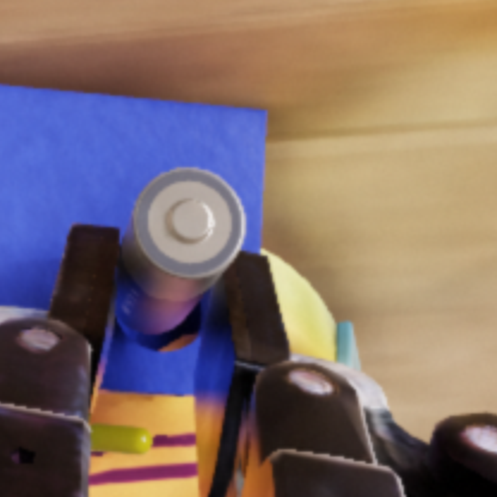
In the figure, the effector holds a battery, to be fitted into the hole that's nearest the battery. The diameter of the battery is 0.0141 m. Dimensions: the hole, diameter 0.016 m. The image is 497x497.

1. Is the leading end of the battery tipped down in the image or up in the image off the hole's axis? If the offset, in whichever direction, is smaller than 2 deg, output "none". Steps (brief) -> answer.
Leading end at (150, 290)
50 mm back along its center line: (190, 220)
If it were straight, that would be at (188, 223)
The difference has a component of 3.0 px up in the image
At about 8.03 px/mm, that's 3.0 / 8.03 = 0.4 mm
Its back end leans asin(0.4 / 50) = 0° that way
Answer: none
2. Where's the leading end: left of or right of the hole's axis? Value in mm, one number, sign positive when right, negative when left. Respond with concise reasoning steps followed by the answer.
Leading end at (150, 290), hole at (163, 301)
Gap along the axis ≈ 1.4 mm
Pushed straight in, it lands at (149, 292)
Its miss has a component of 13.7 px left
Scale that way ≈ 6.15 px/mm
Offset = 13.7 / 6.15 = 2.2 mm
Answer: -2.2
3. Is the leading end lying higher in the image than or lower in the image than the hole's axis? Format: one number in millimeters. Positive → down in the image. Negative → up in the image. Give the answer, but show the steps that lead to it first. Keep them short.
Leading end at (150, 290), hole at (163, 301)
Gap along the axis ≈ 1.4 mm
Pushed straight in, it lands at (149, 292)
Its miss has a component of 9.4 px up in the image
Scale that way ≈ 6.15 px/mm
Offset = 9.4 / 6.15 = 1.5 mm
Answer: -1.5
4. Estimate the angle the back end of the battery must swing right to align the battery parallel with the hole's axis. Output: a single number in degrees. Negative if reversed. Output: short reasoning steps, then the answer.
Leading end at (150, 290)
50 mm back along its center line: (190, 220)
If it were straight, that would be at (188, 223)
The difference has a component of 1.5 px right
At about 8.15 px/mm, that's 1.5 / 8.15 = 0.2 mm
Its back end leans asin(0.2 / 50) = 0° that way
Answer: 0
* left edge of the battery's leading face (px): (106, 290)
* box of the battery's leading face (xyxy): [106, 248, 193, 334]
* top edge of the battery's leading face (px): (150, 247)
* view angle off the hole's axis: 11 deg
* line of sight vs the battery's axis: 11 deg
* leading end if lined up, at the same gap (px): (164, 300)
